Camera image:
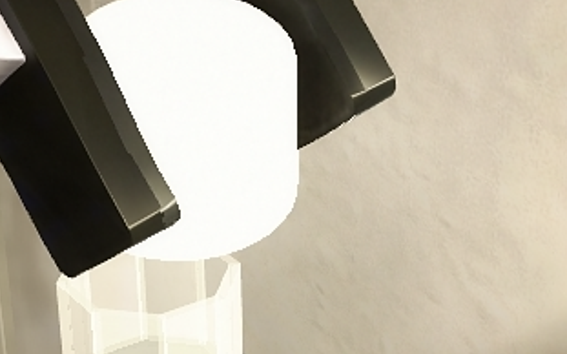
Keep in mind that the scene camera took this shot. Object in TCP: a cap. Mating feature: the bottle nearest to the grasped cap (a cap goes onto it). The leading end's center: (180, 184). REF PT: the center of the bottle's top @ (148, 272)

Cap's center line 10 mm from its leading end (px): (178, 119)
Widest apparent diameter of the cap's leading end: 233 px
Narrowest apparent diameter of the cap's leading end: 147 px
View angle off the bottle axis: 60°
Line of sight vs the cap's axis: 51°
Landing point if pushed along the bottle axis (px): (184, 273)
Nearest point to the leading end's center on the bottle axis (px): (143, 183)
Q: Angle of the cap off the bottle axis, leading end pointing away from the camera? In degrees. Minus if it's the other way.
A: +12
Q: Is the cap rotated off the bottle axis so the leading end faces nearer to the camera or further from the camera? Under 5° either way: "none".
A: Further
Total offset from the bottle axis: 4.7 mm
